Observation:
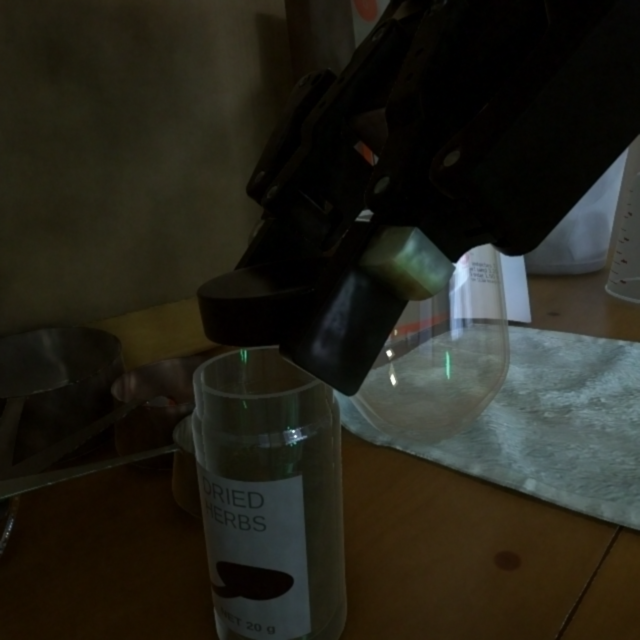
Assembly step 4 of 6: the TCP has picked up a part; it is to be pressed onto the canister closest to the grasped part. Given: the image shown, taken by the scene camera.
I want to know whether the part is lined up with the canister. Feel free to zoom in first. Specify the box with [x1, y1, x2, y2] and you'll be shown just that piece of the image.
[180, 170, 470, 460]
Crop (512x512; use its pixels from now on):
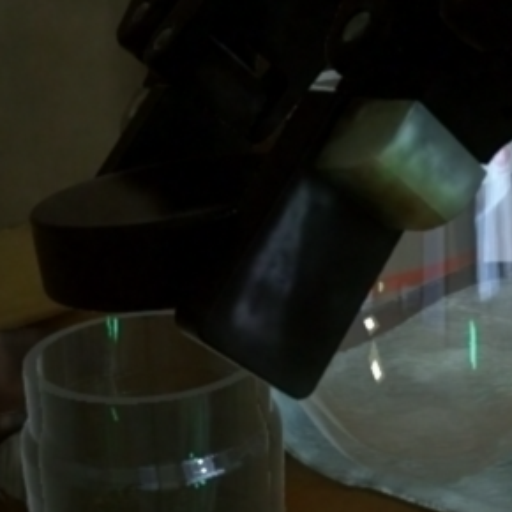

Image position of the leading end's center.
(185, 260)

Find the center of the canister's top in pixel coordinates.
(147, 351)

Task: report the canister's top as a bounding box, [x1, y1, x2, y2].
[22, 310, 270, 404]

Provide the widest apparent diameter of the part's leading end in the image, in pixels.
288

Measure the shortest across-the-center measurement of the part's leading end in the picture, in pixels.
81

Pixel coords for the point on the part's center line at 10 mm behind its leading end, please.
(174, 198)

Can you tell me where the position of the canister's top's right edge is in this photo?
(269, 342)

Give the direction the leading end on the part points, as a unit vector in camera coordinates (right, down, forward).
[0.15, 0.94, 0.29]

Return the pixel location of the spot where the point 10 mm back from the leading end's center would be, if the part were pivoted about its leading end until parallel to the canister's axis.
(182, 197)

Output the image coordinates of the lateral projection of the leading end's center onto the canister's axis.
(141, 266)

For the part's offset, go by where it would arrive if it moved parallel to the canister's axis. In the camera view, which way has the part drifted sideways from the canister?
To the right

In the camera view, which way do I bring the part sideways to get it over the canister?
To the left

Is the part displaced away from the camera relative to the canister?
Yes

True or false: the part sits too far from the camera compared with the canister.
True
